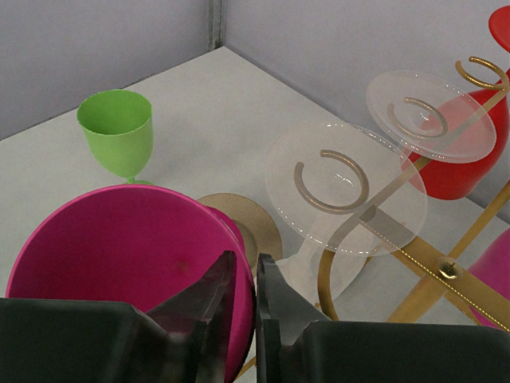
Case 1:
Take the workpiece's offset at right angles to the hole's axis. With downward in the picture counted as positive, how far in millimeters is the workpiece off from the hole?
-9 mm

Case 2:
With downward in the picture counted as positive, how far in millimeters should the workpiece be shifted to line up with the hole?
+9 mm

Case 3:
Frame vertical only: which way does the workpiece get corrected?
Toward the bottom

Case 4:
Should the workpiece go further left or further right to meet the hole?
right

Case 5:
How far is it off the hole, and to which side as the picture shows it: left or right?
11 mm to the left

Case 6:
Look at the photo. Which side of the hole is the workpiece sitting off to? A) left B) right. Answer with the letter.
A

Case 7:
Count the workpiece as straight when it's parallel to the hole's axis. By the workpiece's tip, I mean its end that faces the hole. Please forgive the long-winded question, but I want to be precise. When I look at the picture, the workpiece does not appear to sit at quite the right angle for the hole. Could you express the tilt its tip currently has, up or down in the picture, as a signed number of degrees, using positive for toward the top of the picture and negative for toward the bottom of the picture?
+1.7°

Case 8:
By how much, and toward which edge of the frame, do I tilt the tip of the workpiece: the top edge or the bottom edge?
1.7° toward the bottom edge
